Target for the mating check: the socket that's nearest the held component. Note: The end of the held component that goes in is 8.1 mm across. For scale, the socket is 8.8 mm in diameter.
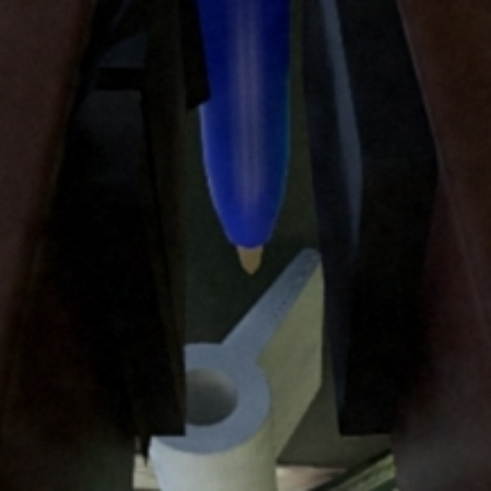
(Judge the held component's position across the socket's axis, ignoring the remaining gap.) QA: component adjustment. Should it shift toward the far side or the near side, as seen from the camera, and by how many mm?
Near side, 4.5 mm
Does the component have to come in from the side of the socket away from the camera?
Yes
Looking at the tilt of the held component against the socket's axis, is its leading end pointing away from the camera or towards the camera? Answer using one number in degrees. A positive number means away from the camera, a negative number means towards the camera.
0.2
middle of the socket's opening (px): (202, 396)
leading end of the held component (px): (251, 274)
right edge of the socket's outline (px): (238, 393)
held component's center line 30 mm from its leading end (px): (243, 77)
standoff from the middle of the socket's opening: 20.2 mm
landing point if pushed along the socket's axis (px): (257, 362)
